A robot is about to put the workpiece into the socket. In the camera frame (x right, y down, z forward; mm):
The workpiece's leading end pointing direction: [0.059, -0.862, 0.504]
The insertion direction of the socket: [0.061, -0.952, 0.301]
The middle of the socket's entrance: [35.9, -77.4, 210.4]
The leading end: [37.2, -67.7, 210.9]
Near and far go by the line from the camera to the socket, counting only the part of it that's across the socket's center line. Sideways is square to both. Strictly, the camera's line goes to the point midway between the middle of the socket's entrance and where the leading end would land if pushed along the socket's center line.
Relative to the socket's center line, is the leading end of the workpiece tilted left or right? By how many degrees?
2° left

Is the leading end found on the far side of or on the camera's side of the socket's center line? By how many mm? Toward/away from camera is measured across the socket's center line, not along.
3.7 mm to the far side

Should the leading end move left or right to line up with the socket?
left

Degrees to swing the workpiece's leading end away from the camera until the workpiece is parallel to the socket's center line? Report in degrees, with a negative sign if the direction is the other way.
-13
